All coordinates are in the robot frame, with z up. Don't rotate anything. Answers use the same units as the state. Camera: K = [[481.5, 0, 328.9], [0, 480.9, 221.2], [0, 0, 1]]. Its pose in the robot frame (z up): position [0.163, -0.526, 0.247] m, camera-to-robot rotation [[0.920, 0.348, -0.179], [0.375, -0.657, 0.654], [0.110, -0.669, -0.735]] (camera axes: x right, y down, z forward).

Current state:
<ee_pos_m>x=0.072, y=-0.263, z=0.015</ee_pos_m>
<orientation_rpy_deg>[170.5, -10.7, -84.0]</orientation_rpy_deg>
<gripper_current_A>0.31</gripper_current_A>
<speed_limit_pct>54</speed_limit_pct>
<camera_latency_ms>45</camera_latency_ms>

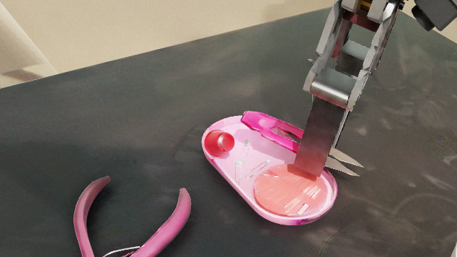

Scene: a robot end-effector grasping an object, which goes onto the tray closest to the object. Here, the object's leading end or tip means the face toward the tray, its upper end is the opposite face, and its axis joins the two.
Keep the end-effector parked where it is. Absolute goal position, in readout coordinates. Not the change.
x=0.072, y=-0.263, z=0.015
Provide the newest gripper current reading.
0.31 A
